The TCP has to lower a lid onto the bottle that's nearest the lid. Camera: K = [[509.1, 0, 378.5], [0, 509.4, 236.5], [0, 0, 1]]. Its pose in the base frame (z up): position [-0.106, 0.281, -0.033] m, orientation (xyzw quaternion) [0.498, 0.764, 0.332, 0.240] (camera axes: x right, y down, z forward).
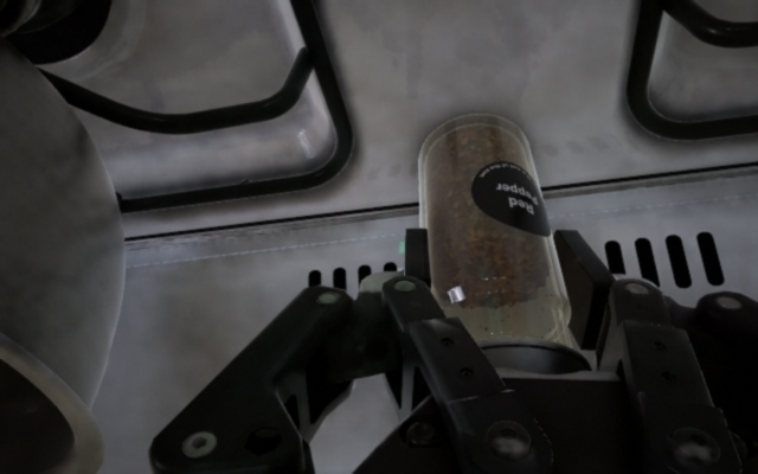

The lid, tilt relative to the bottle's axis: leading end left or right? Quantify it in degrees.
0°

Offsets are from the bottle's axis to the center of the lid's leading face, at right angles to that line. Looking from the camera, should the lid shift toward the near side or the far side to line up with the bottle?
Near side

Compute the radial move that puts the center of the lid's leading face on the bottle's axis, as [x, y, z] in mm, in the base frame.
[-1.3, -1.2, 0.0]

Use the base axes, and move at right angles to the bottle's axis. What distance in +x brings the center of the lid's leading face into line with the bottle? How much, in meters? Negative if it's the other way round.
-0.0013

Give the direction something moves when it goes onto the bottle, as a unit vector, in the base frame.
[0.00, 0.00, -1.00]
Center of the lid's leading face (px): (503,378)
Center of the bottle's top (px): (501,370)
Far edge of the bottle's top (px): (505,400)
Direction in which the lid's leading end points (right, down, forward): [0.04, -0.75, 0.66]
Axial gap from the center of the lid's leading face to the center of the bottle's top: 0.0017 m
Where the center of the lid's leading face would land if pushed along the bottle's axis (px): (502,372)
